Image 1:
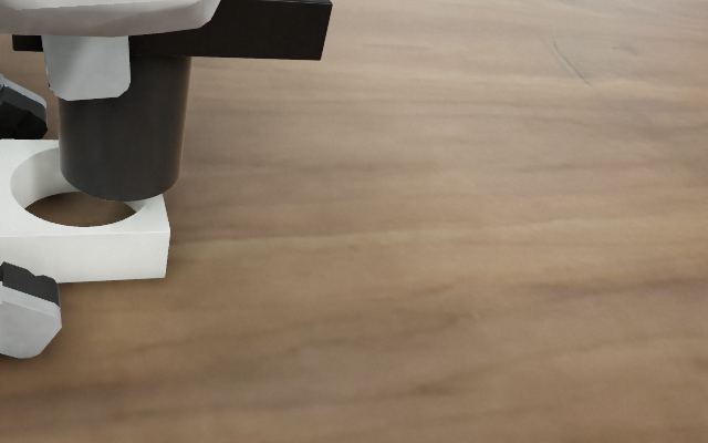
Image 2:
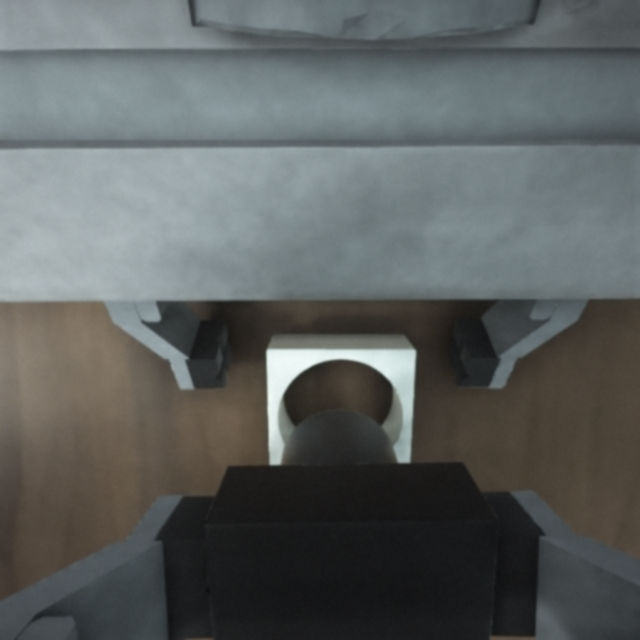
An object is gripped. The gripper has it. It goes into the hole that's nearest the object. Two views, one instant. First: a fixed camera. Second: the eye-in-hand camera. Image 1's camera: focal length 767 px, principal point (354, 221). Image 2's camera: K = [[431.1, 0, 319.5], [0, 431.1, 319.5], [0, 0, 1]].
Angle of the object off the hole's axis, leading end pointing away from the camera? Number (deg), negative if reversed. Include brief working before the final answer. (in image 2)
If it were straight, the object would be seen about 31° from end-on
It's seen about 30° from end-on
Its rear end leans 31 - 30 = 1° towards the camera, so its leading end points away from the camera
Final answer: 1

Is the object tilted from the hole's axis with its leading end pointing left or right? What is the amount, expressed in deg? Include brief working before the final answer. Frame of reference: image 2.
Leading end at (338, 461)
50 mm back along its center line: (346, 589)
If it were straight, that would be at (348, 594)
The difference has a component of 1.5 px left
At about 4.91 px/mm, that's 1.5 / 4.91 = 0.3 mm
Its rear end leans asin(0.3 / 50) = 0° that way
Final answer: 0 degrees

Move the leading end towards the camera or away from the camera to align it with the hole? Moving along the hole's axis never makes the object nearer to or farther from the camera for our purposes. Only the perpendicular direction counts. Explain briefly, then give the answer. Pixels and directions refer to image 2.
Image 2: leading end at (338, 461), hole at (340, 418)
Image 1: leading end at (121, 165), hole at (82, 183)
Let g be the gap along the axis, d the offset away from image 2's camera, and s the offset to the right in image 2
s ≈ -1.9 mm
In image 2 it looks 13.2 mm out along the axis: 0.43 g + 0.9 d + 0.01 s = 13.2
In image 1 it looks 6.0 mm out along the axis: 0.79 g + 0.1 d + 0.6 s = 6.0
Solving: g = 7.6 mm, d = 11.0 mm
Final answer: towards

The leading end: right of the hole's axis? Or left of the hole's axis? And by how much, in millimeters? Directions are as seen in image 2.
left, 1.9 mm
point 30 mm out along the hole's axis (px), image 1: (85, 100)
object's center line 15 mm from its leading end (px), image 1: (123, 125)
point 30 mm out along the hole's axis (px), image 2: (345, 469)
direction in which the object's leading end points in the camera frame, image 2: [0.01, -0.20, 0.98]
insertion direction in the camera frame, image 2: [0.00, -0.22, 0.98]
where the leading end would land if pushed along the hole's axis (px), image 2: (337, 449)
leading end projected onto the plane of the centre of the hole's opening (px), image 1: (120, 185)
